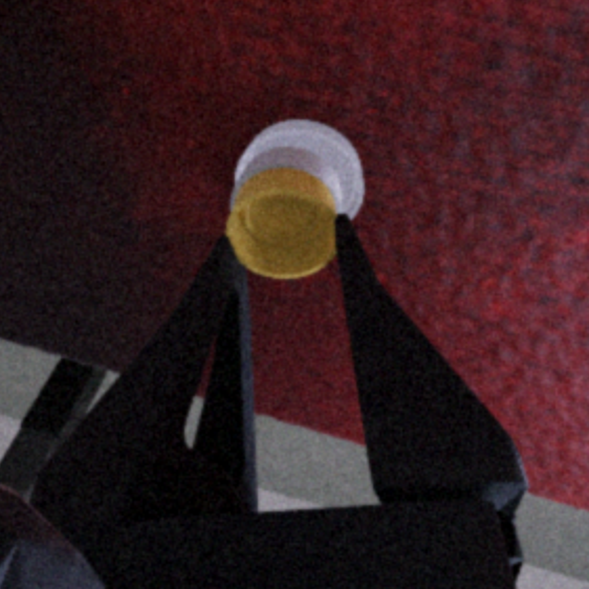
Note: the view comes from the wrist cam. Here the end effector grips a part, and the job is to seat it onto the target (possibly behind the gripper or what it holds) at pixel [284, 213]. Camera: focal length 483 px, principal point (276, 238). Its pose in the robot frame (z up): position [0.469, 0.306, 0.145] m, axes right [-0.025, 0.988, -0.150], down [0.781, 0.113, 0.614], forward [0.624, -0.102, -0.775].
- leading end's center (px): (284, 209)
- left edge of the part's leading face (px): (235, 200)
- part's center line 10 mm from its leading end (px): (283, 230)
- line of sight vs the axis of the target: 36°
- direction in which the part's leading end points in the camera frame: [0.05, -0.64, 0.77]
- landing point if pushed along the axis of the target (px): (287, 200)
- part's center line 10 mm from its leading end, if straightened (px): (280, 229)
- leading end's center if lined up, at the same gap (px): (282, 222)
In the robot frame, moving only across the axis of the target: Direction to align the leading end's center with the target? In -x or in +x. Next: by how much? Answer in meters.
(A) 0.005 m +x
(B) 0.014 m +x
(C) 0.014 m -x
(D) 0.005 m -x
A
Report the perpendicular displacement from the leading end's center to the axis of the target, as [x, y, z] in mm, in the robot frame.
[4.9, -0.6, 0.0]
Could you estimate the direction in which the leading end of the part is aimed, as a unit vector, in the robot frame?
[-0.02, -0.10, -0.99]
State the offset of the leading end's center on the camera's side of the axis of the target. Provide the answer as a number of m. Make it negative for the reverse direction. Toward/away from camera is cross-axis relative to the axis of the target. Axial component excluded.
+0.005
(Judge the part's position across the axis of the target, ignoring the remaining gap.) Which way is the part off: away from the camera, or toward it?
toward
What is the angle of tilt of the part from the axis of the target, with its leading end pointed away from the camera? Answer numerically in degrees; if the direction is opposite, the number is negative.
0
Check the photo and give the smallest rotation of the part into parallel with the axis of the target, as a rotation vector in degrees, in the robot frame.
[6, -1, 0]
